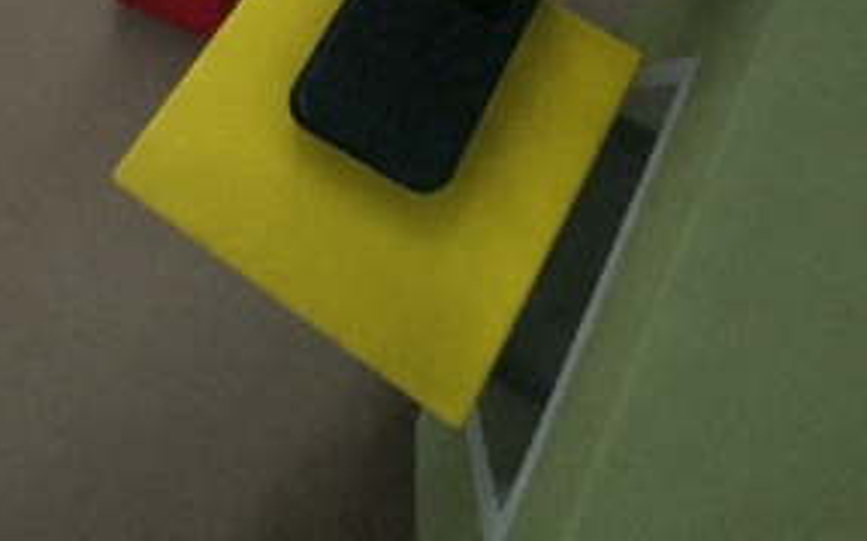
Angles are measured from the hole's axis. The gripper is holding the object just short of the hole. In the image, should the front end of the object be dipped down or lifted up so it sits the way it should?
up

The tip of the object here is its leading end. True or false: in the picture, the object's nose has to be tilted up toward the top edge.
True

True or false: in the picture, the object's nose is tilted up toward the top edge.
False
